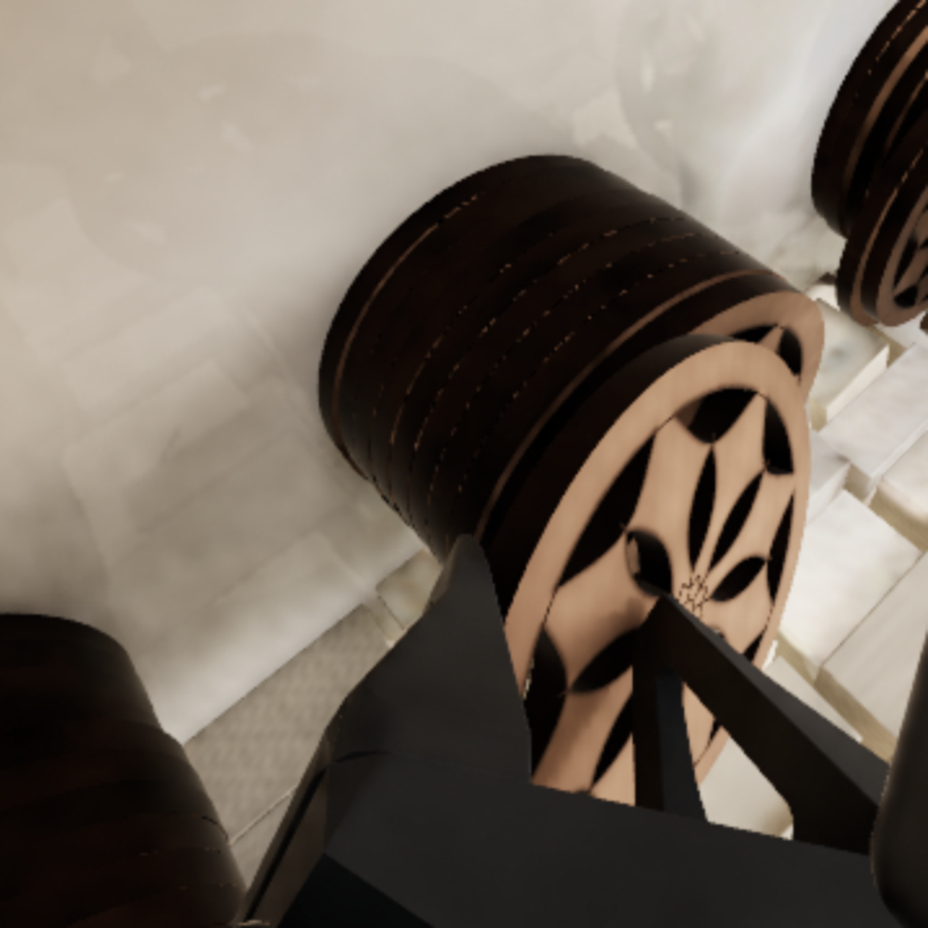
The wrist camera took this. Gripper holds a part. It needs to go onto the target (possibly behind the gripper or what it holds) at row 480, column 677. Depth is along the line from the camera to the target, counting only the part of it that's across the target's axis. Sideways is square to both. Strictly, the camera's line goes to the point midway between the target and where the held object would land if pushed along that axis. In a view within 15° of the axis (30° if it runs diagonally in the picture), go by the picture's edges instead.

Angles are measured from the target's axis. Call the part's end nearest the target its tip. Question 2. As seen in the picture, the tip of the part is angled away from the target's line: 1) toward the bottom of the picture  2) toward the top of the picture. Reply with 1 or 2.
1

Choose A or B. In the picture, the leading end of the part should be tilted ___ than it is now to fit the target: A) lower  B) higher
B

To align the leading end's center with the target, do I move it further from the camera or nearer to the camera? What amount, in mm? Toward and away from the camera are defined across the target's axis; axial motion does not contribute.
Unclear from this view: somewhere between 21.0 mm further and 31.0 mm further. I'd look again from closer, or from another side.
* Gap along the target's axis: 27.0 mm
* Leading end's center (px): [653, 596]
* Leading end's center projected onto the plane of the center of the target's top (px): [585, 523]
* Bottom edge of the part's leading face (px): [512, 881]
